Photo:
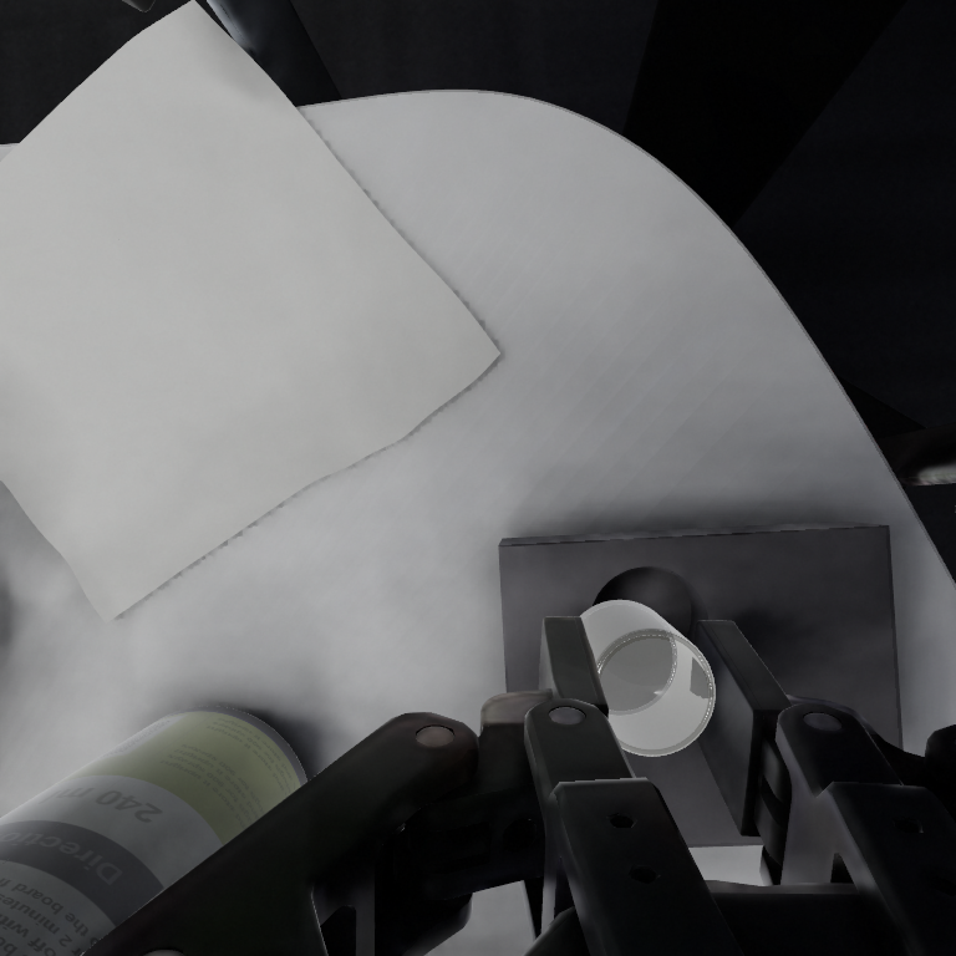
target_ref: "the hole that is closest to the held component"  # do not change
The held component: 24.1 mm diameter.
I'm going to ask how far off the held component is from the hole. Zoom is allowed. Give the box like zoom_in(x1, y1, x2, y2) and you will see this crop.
zoom_in(500, 520, 860, 880)
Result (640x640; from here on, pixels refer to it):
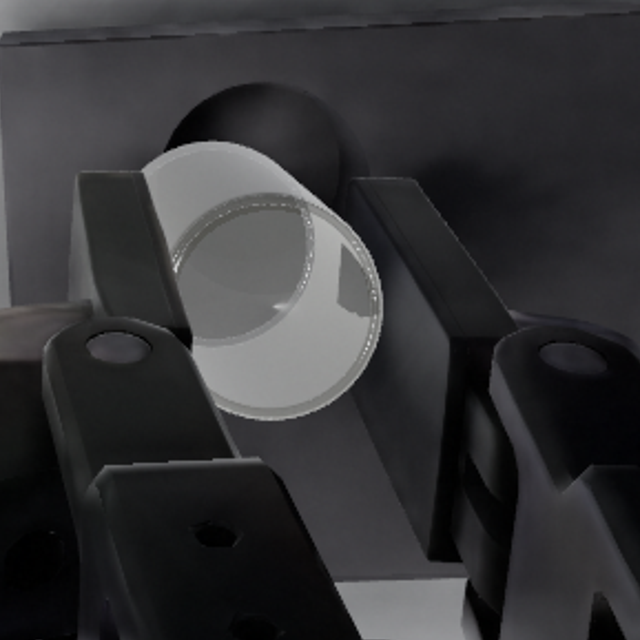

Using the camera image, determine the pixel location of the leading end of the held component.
[212, 243]

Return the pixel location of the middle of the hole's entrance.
[263, 188]

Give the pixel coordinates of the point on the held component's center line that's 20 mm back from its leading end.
[243, 278]

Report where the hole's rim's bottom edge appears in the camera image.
[264, 295]

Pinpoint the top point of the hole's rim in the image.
[263, 82]

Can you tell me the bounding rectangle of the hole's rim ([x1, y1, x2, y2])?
[157, 82, 370, 294]

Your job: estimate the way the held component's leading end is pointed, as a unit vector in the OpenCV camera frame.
[0.00, 0.02, 1.00]

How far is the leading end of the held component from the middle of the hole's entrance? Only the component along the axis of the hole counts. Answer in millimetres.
Unclear from nearly end-on: about 0 to 12 mm. A look from the side would settle it.

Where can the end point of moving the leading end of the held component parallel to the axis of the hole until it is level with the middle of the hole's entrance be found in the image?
[210, 240]

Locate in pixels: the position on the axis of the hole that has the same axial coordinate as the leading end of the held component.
[266, 191]

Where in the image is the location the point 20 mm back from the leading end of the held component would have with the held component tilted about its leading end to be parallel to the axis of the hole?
[231, 279]

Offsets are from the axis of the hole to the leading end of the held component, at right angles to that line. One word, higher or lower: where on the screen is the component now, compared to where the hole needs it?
lower

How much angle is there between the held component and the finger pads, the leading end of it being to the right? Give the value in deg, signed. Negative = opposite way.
0

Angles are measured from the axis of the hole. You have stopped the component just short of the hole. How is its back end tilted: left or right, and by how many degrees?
Right, 4°

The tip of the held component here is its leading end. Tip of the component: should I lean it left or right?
Right.
